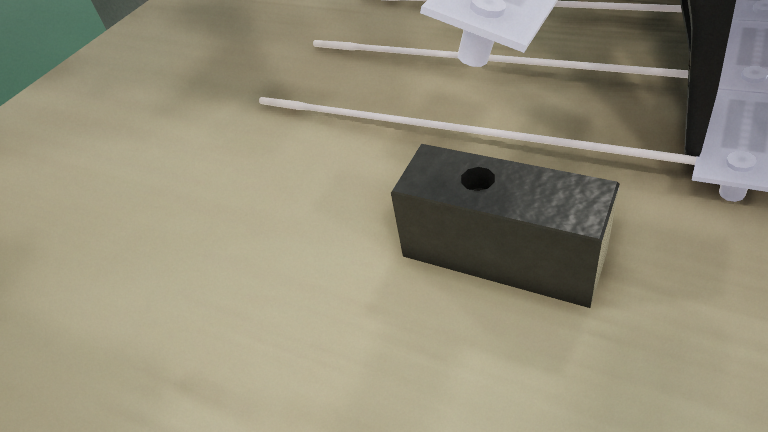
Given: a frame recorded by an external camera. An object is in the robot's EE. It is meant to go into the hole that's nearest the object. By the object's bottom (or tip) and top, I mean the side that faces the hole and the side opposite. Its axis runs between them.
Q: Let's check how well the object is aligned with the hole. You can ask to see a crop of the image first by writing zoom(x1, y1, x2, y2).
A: zoom(330, 0, 600, 270)
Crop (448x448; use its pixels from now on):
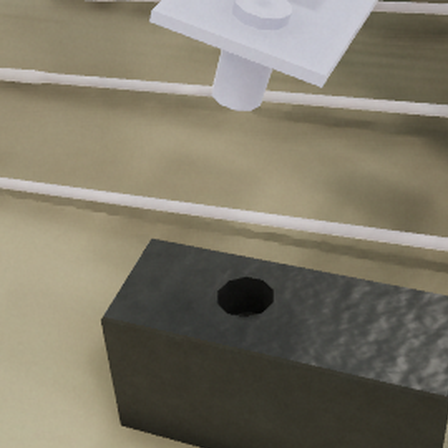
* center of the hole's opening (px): (245, 296)
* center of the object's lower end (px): (236, 96)
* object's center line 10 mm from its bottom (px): (258, 19)
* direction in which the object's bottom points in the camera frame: [-0.14, 0.67, 0.73]
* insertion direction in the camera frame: [0.14, 0.68, 0.72]
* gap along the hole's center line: 33.2 mm
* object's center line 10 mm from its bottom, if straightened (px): (232, 18)
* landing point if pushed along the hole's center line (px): (245, 298)

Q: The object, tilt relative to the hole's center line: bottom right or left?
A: left
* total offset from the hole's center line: 0.3 mm
